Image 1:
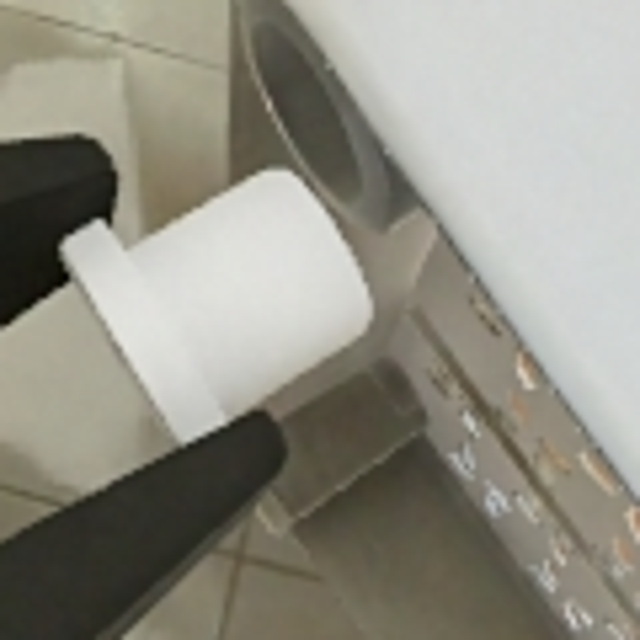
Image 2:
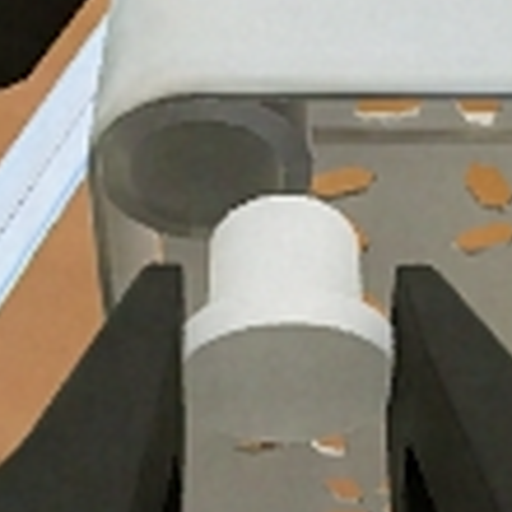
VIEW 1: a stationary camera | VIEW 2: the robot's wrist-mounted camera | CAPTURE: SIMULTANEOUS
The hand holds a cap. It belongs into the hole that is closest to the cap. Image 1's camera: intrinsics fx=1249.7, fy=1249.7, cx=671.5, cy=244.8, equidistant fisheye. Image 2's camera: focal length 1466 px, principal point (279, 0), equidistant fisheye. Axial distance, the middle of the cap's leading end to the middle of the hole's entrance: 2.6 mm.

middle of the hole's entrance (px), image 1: (306, 113)
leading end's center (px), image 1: (324, 245)
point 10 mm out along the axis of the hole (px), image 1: (176, 188)
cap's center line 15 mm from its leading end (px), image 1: (138, 360)
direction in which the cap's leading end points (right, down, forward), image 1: [0.75, -0.50, 0.42]
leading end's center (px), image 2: (284, 238)
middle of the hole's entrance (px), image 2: (204, 175)
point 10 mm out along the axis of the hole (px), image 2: (202, 264)
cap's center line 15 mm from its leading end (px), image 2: (287, 379)
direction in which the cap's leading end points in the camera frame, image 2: [-0.01, -0.67, 0.75]
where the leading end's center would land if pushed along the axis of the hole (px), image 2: (283, 216)
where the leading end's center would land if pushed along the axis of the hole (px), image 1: (356, 226)
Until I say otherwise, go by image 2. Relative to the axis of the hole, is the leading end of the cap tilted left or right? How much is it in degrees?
0°
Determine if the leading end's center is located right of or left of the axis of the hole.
right
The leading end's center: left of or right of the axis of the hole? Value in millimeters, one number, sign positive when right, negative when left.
+7.0
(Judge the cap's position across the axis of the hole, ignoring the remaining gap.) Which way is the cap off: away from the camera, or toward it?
away
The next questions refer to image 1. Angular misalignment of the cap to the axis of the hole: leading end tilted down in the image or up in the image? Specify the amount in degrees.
0°
